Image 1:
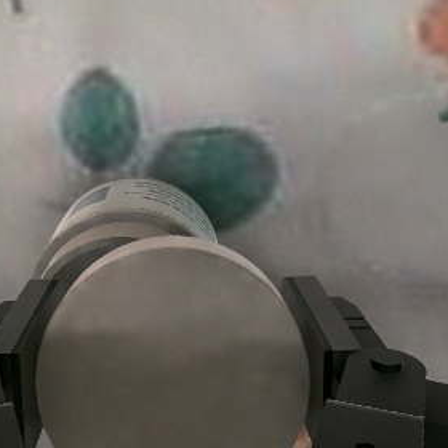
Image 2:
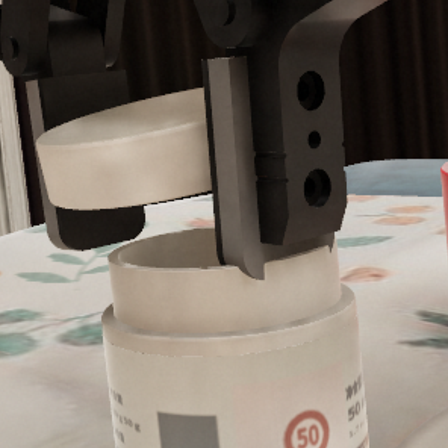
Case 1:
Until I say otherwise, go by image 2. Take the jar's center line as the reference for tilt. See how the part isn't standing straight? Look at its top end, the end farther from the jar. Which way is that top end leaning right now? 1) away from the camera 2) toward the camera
2

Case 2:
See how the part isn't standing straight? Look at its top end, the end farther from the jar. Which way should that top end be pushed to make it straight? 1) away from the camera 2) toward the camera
1

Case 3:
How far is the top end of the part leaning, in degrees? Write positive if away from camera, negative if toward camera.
-5°

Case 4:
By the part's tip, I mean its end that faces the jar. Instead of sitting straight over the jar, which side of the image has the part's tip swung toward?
Right

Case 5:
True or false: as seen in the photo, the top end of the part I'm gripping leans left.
True

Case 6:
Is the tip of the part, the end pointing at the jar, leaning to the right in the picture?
Yes

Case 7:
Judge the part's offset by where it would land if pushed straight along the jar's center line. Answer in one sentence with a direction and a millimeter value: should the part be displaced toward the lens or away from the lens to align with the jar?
It should be displaced 8.9 mm toward the lens.

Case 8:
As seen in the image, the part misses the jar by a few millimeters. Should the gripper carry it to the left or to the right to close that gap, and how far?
To the right, 7.0 mm
